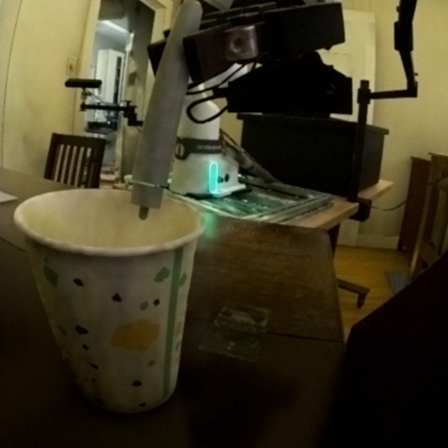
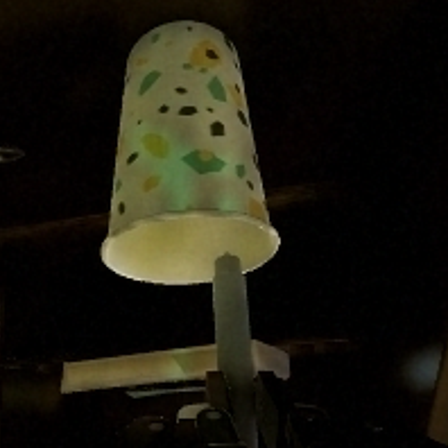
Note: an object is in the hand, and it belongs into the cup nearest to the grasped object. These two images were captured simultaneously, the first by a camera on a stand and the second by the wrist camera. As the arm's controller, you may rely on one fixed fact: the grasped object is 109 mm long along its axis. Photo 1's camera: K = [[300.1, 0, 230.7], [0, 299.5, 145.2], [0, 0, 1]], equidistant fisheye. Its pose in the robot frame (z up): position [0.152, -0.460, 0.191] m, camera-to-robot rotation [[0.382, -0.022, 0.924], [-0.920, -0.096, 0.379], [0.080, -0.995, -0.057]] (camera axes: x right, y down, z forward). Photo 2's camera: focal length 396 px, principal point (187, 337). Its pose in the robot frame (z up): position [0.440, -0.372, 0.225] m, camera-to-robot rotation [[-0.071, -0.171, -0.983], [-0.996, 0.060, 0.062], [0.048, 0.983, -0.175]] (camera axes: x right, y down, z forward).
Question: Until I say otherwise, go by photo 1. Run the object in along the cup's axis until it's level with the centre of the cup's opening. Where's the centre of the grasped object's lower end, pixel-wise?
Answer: (142, 220)

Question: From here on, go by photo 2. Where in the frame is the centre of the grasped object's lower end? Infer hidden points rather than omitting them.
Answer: (226, 252)

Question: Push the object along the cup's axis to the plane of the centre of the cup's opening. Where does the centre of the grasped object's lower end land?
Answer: (226, 252)

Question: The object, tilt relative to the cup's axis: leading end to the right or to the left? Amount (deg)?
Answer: 1° right

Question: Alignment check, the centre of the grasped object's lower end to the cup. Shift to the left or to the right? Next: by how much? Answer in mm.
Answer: 18 mm left

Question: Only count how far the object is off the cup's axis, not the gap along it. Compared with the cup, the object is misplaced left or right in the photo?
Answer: Right

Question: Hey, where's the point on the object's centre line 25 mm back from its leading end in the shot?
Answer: (229, 295)

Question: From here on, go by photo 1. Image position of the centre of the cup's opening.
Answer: (110, 212)

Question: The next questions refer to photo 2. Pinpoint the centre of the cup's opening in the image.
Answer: (190, 256)

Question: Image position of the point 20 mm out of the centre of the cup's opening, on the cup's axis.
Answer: (192, 293)

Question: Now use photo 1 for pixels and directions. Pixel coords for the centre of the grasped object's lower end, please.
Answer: (142, 220)

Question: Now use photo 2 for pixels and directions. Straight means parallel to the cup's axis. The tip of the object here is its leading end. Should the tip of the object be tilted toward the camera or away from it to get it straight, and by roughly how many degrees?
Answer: Toward the camera, 15°

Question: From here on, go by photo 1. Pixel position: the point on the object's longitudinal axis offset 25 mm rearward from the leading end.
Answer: (152, 163)

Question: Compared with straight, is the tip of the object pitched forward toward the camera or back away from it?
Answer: The tip is pitched forward toward the camera.

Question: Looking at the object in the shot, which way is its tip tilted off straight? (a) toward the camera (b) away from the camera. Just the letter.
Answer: a
